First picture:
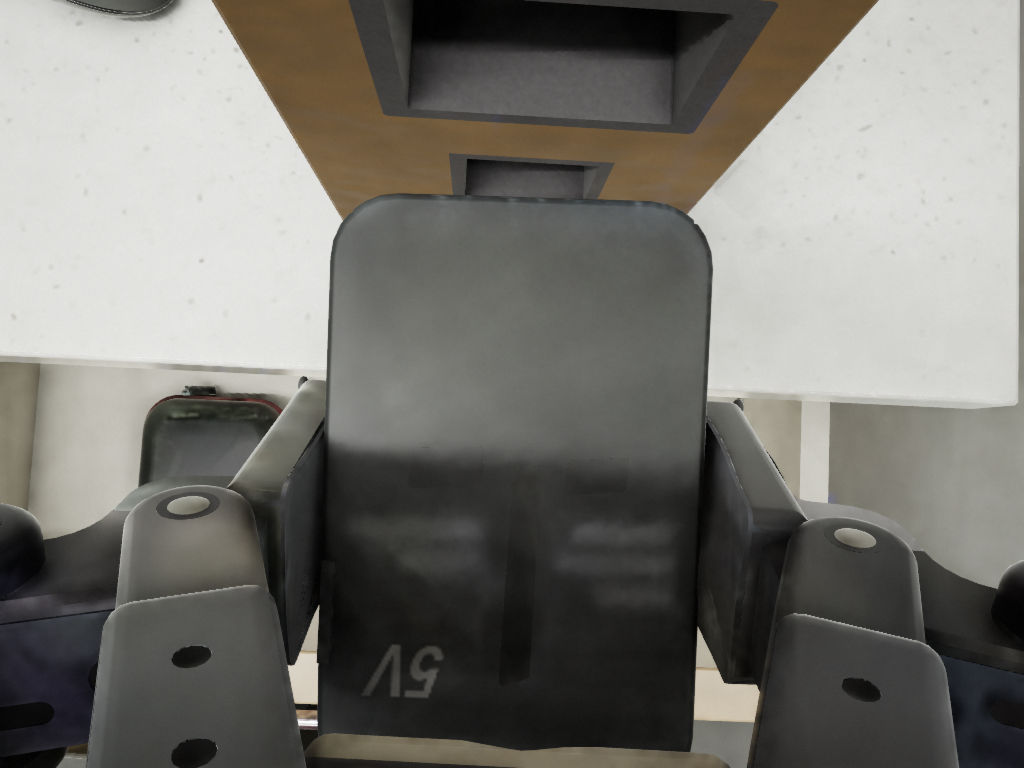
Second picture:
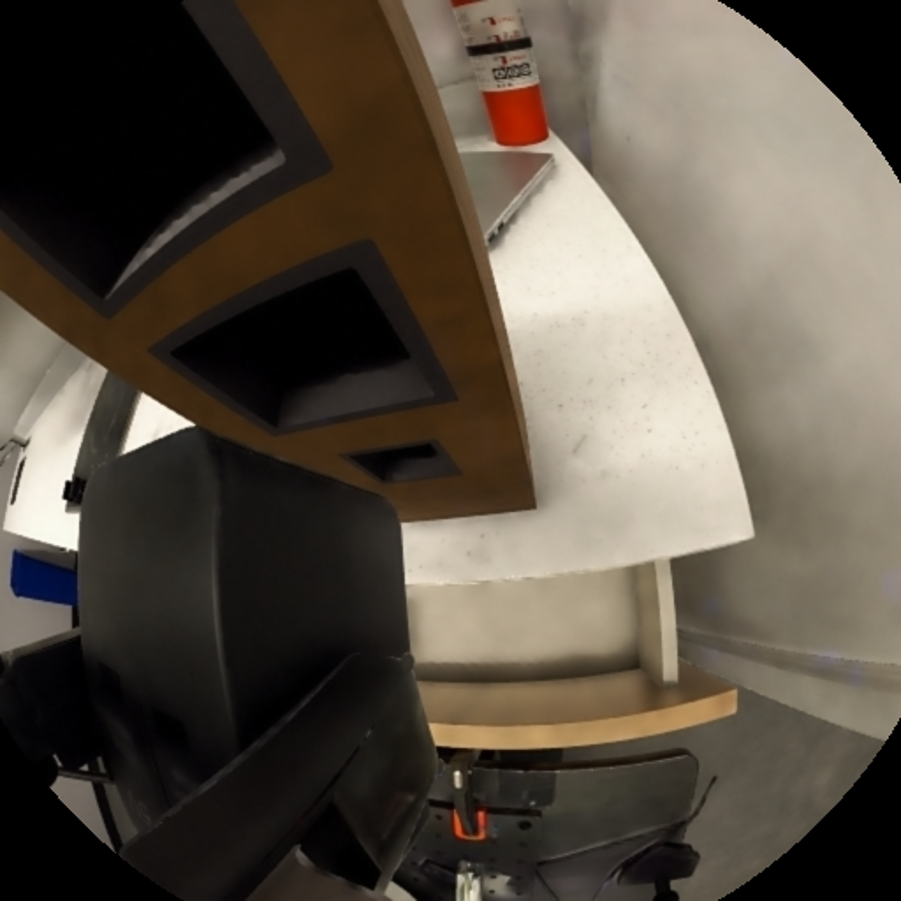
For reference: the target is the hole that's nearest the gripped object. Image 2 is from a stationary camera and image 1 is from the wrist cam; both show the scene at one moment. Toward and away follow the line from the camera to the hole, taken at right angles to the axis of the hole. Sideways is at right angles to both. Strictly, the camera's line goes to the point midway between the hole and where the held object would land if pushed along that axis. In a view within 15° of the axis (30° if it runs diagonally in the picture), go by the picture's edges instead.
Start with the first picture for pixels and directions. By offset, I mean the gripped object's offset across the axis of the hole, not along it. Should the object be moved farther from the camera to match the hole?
Yes
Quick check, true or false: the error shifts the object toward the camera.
True
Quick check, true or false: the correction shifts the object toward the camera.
False
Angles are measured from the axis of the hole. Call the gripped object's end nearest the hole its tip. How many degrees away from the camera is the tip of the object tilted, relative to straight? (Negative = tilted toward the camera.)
-6°
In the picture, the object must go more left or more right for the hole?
More right
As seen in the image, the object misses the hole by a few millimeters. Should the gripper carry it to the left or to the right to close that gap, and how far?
To the right, 3 mm
